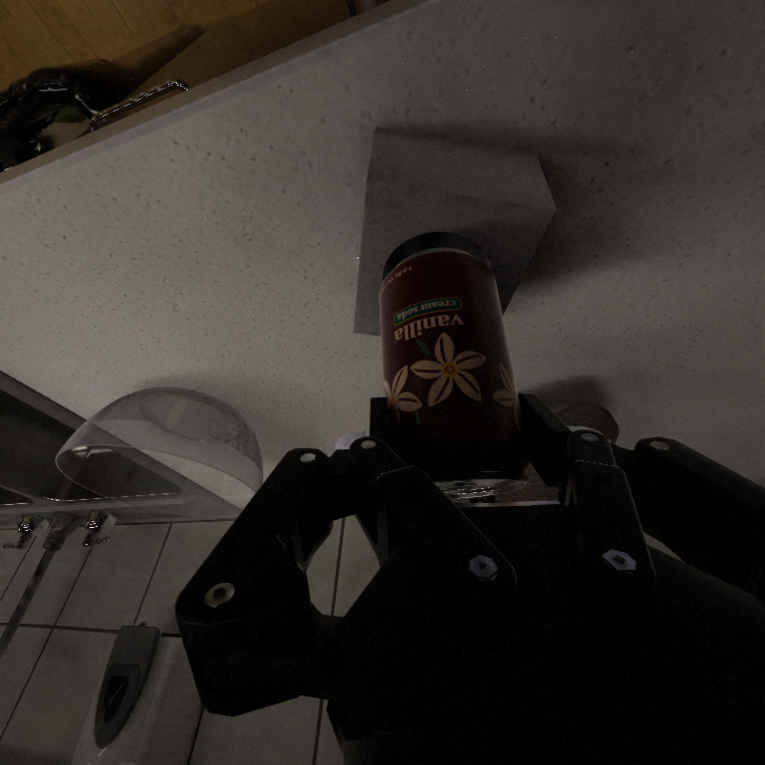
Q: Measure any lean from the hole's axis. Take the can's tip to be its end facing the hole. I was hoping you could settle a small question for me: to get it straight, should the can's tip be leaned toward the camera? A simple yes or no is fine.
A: No
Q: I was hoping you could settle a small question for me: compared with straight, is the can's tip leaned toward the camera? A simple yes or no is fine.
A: Yes
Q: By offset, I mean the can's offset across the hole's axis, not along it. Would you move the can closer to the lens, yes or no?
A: No
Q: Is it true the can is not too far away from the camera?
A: Yes
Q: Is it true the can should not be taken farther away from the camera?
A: No
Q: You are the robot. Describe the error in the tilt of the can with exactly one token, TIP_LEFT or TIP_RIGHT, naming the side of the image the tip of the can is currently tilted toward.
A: TIP_LEFT
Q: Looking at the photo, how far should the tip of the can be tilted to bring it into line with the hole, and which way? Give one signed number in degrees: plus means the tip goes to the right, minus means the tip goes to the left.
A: 4°
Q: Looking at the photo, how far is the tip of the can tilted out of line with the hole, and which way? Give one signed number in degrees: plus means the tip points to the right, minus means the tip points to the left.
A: -4°
